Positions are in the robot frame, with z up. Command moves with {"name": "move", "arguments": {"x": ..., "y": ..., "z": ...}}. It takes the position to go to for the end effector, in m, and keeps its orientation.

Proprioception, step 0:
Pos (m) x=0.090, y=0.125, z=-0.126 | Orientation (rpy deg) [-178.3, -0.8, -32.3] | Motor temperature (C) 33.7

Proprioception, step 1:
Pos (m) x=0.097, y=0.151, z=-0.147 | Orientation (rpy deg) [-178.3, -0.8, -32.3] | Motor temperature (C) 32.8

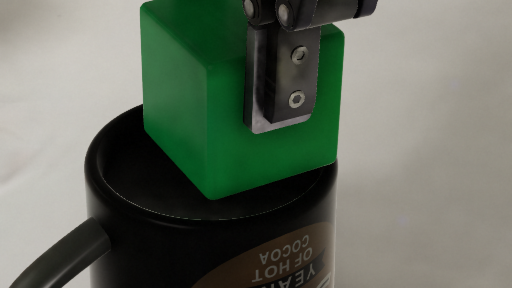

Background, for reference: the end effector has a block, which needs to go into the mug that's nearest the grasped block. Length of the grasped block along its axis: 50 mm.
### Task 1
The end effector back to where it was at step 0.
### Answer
{"name": "move", "arguments": {"x": 0.090, "y": 0.125, "z": -0.126}}

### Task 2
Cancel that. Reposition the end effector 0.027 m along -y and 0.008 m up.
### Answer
{"name": "move", "arguments": {"x": 0.097, "y": 0.124, "z": -0.139}}

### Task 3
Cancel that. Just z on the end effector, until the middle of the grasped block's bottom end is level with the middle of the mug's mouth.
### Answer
{"name": "move", "arguments": {"x": 0.097, "y": 0.151, "z": -0.149}}
